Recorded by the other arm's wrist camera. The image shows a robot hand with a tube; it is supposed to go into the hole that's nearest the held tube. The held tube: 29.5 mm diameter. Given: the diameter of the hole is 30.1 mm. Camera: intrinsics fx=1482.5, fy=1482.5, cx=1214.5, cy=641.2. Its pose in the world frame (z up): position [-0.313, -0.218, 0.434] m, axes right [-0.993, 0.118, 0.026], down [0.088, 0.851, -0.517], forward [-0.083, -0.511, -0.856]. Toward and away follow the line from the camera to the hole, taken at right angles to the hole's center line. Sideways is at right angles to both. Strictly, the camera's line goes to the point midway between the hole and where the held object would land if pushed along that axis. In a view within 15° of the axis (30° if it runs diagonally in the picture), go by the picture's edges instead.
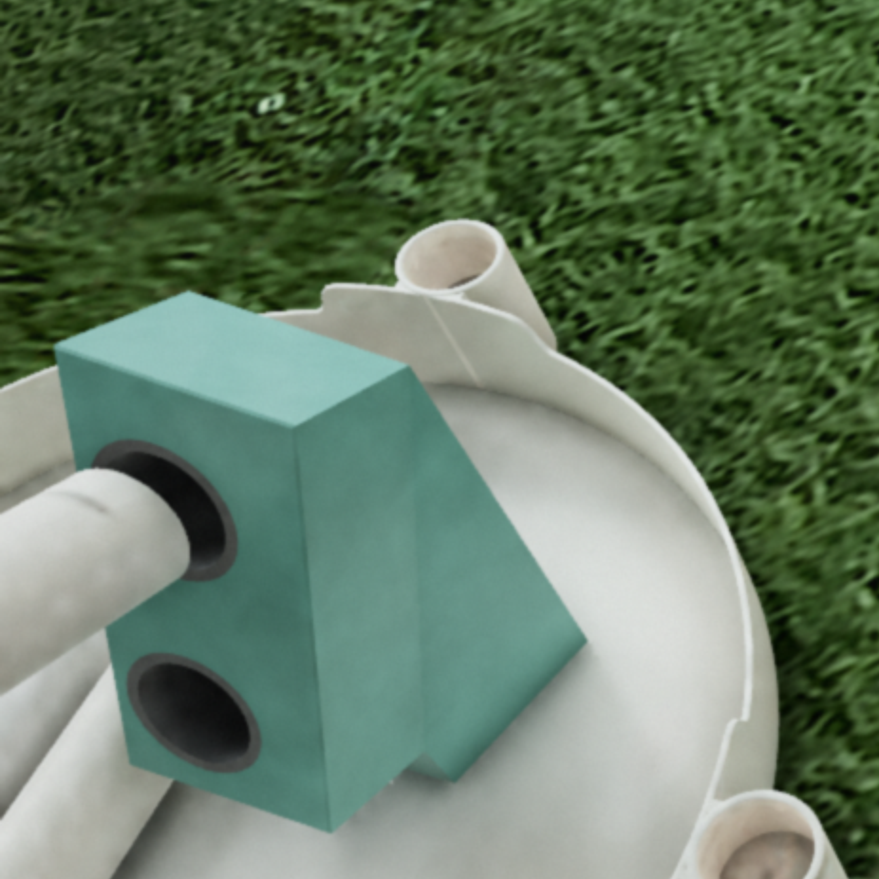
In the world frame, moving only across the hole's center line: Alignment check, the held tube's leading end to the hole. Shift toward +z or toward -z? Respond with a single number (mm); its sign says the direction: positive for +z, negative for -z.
+0.2
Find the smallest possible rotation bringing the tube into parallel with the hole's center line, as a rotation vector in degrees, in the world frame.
[1, 1, -3]
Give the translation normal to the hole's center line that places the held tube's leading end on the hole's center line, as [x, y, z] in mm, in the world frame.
[-2.1, 0.6, 0.2]
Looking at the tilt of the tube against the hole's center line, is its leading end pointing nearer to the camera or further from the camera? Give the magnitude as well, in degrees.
Further, 3°
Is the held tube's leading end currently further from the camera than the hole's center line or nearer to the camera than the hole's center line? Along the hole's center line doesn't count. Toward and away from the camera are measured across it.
Further
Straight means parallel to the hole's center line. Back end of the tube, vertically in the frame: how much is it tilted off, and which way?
2°, down
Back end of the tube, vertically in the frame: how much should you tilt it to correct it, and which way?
2°, up
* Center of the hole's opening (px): (164, 512)
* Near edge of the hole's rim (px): (204, 490)
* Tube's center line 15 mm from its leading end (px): (75, 558)
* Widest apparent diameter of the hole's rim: 147 px
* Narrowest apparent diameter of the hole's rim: 87 px
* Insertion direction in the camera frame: [0.19, -0.51, 0.84]
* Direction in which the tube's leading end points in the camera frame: [0.13, -0.52, 0.84]
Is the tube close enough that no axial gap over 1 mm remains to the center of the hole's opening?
No
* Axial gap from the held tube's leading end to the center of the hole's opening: 8.2 mm
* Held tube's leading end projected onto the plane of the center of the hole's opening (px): (156, 511)
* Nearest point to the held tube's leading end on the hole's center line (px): (135, 528)
